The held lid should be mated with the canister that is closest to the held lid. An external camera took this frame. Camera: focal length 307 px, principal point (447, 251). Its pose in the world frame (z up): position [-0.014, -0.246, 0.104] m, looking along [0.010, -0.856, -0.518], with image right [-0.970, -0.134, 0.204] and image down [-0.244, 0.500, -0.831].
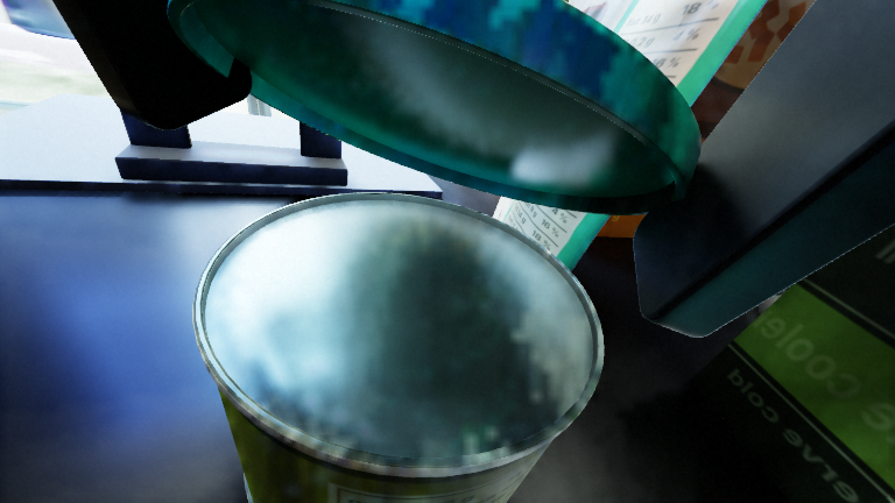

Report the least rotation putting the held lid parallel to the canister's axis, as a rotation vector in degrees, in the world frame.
[-25, 4, 0]
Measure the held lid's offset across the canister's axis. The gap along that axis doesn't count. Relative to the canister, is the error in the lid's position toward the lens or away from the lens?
Away from the lens
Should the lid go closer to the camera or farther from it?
Closer
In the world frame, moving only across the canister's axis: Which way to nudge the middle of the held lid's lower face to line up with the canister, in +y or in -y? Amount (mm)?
+y, 6.3 mm
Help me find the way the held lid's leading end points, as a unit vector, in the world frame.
[0.06, 0.43, -0.90]
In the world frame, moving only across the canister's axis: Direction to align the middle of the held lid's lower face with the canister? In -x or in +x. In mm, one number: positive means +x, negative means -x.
-1.4
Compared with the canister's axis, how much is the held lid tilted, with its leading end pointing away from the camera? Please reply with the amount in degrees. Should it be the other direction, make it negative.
-25
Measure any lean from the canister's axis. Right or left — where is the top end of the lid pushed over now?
It is pushed over to the right.
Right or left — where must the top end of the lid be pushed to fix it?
It must be pushed to the left.
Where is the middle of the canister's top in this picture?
(421, 265)
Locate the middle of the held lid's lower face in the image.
(439, 153)
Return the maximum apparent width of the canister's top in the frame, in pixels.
417 px
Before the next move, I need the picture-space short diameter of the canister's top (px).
268 px
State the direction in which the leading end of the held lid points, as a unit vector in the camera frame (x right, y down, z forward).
[-0.30, 0.95, 0.10]
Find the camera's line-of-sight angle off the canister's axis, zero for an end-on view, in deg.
55°
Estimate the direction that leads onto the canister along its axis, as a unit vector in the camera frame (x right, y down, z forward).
[-0.20, 0.83, 0.52]
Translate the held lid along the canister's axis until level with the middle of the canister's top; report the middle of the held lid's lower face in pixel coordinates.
(421, 251)
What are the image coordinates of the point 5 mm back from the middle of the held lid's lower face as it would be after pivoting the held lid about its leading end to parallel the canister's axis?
(444, 129)
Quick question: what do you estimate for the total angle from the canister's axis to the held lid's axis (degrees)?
26°
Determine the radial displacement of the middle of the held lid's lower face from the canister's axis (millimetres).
6.4 mm
